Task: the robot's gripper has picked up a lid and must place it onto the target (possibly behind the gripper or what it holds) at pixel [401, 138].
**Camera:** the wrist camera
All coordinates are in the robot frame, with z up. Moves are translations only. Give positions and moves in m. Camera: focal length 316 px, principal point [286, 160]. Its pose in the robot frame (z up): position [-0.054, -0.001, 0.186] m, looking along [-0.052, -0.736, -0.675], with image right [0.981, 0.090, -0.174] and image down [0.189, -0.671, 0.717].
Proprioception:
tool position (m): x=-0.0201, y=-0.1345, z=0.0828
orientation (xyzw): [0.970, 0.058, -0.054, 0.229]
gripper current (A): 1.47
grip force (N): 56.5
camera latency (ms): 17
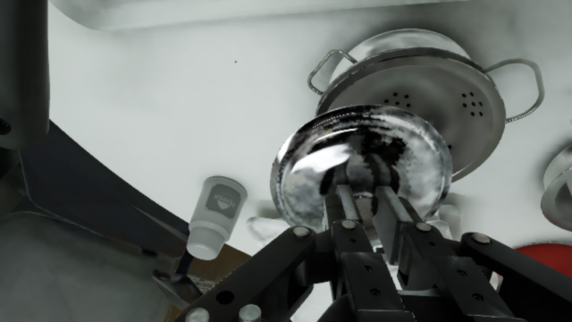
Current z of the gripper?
0.0828
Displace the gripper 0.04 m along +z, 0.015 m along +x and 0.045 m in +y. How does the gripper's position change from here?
x=0.0150, y=0.0450, z=0.0400
